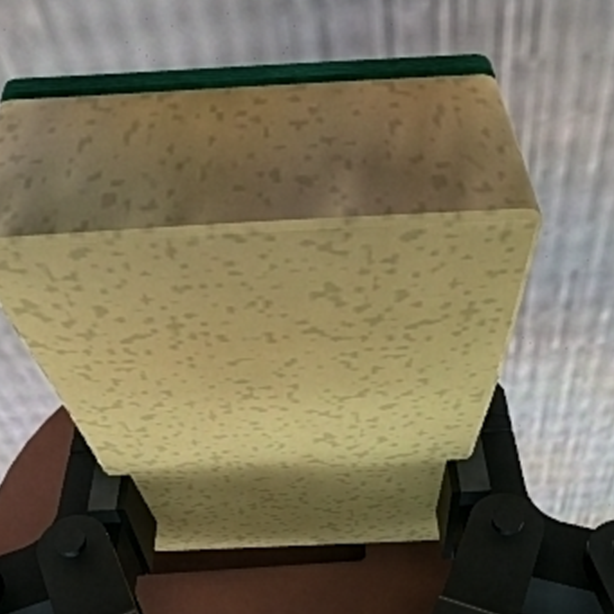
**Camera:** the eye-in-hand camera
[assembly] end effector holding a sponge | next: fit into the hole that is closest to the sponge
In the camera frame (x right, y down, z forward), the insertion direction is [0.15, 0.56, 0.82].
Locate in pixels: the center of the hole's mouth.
(220, 511)
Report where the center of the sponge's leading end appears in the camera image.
(297, 485)
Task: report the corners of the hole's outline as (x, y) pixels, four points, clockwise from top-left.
(92, 467), (362, 445), (367, 560), (72, 579)
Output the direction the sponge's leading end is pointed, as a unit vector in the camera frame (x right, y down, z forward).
[0.06, 0.44, 0.90]
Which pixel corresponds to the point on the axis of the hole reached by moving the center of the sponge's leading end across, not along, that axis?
(216, 500)
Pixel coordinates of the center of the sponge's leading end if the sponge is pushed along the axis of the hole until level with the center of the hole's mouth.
(300, 496)
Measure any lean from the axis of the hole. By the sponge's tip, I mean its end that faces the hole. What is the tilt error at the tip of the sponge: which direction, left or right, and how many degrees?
Left, 2°
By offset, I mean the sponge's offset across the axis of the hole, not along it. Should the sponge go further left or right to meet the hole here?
left
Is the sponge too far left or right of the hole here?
right
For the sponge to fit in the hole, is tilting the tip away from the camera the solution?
No
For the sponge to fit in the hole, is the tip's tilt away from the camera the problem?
Yes
